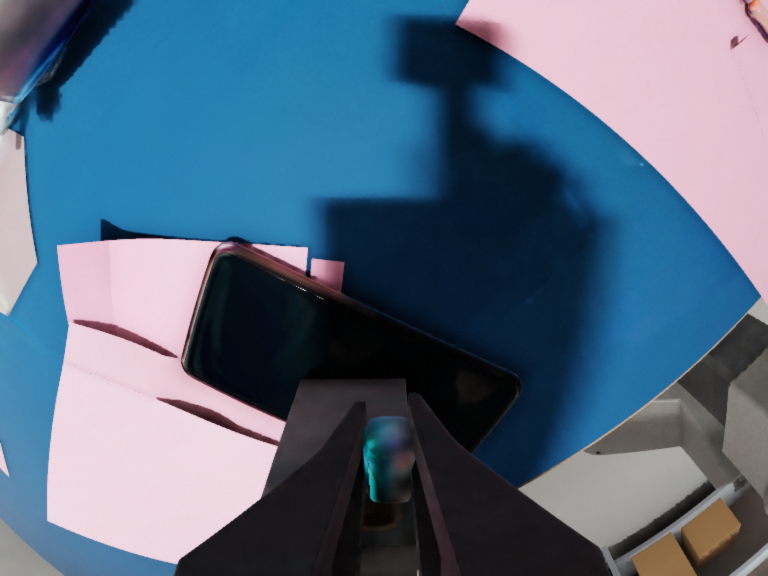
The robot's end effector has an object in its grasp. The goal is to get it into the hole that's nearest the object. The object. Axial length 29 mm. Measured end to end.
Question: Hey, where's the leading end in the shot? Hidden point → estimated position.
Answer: (390, 489)
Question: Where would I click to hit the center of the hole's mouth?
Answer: (371, 505)
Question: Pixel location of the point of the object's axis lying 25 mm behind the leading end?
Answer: (389, 438)
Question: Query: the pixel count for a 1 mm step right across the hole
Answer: 3.2
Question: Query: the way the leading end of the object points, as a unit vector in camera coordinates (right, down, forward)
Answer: [0.02, 0.92, 0.40]
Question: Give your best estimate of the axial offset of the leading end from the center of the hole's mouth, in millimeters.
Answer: 2 mm
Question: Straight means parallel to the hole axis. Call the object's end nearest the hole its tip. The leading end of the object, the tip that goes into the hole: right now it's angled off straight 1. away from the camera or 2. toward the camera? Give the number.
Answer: 1
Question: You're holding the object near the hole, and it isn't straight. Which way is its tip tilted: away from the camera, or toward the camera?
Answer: away
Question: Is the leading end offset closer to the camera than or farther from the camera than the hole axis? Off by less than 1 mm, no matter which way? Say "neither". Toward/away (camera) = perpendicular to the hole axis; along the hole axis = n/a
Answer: farther
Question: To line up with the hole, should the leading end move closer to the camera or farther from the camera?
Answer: closer
